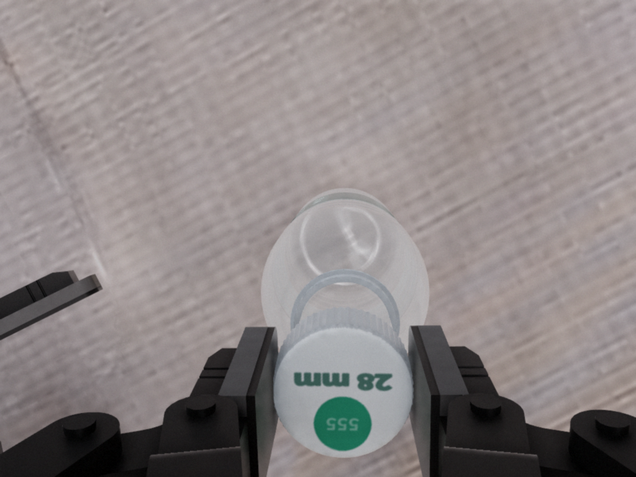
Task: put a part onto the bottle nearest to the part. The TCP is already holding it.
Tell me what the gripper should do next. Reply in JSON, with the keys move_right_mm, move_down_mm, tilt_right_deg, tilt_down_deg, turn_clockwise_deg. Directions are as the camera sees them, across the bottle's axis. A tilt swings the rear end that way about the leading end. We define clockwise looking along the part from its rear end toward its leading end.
{"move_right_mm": 0.7, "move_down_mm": -1.7, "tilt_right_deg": 0, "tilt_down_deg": -5, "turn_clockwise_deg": 0}
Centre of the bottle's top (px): [345, 337]
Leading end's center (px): [342, 370]
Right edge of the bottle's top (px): [394, 338]
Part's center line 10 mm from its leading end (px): [342, 387]
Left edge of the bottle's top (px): [296, 337]
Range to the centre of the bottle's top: 18.9 cm
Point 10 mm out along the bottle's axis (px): [345, 346]
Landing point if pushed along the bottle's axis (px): [342, 343]
